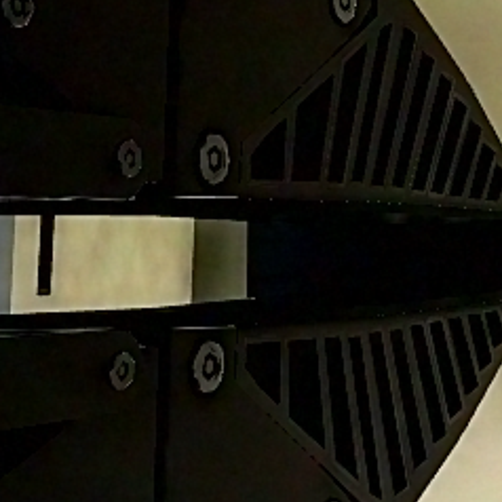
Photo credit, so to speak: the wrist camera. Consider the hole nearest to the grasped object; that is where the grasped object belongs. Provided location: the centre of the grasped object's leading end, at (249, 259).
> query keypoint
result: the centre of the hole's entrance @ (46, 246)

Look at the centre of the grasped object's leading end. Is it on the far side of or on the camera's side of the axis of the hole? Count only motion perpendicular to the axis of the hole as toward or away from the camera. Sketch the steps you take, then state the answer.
Leading end at (249, 259), hole at (46, 246)
Gap along the axis ≈ 23.9 mm
Pushed straight in, it lands at (63, 259)
Its miss has a component of 17.9 px away from the camera
Scale that way ≈ 4.7 px/mm
Offset = 17.9 / 4.7 = 3.8 mm
Final answer: Far side
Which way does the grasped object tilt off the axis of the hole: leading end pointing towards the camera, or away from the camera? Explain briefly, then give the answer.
If it were straight, the grasped object would be seen about 65° from end-on
It's seen about 61° from end-on
Its tail end leans 65 - 61 = 4° towards the camera, so its leading end points away from the camera
Final answer: Away
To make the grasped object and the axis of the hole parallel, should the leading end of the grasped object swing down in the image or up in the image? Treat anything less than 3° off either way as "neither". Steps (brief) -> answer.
Leading end at (249, 259)
30 mm back along its center line: (476, 255)
If it were straight, that would be at (481, 259)
The difference has a component of 3.3 px up in the image
At about 7.68 px/mm, that's 3.3 / 7.68 = 0.4 mm
Its tail end leans asin(0.4 / 30) = 1° that way, so its leading end points down in the image
Final answer: neither
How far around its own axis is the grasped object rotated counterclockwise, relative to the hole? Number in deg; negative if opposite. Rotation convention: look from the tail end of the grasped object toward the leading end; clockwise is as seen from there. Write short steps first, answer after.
Across its leading end, its midline runs from (248, 297) to (249, 221)
Matched to the hole, that would run from (248, 297) to (250, 221)
So it's rolled about 1° counterclockwise
Final answer: 1
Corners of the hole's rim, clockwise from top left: (42, 203), (54, 203), (50, 288), (38, 289)
